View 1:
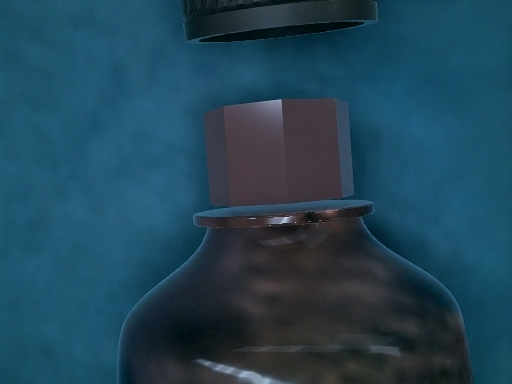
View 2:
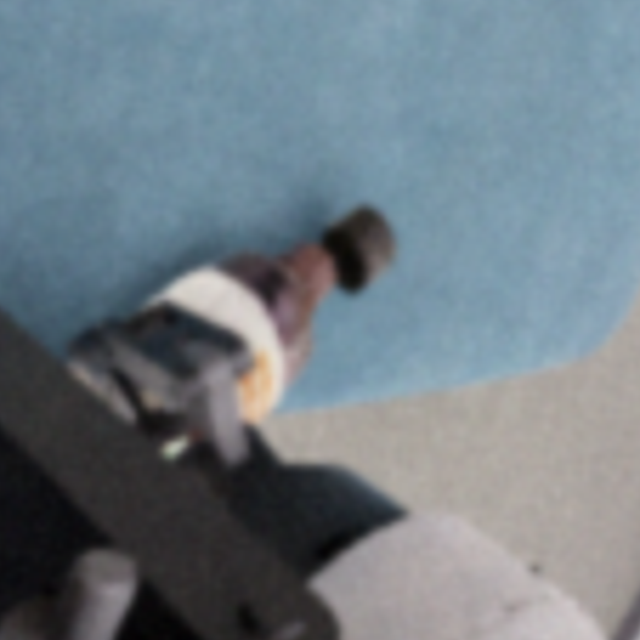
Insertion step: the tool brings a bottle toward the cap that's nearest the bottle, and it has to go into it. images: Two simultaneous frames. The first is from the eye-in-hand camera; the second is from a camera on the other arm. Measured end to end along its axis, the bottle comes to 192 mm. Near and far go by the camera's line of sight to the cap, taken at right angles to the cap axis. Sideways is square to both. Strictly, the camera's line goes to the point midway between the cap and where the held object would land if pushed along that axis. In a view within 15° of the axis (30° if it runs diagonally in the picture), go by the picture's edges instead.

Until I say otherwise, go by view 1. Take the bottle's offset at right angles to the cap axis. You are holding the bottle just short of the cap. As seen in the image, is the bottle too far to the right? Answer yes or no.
No
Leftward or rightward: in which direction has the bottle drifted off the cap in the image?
Leftward
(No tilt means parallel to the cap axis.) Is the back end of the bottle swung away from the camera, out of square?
No
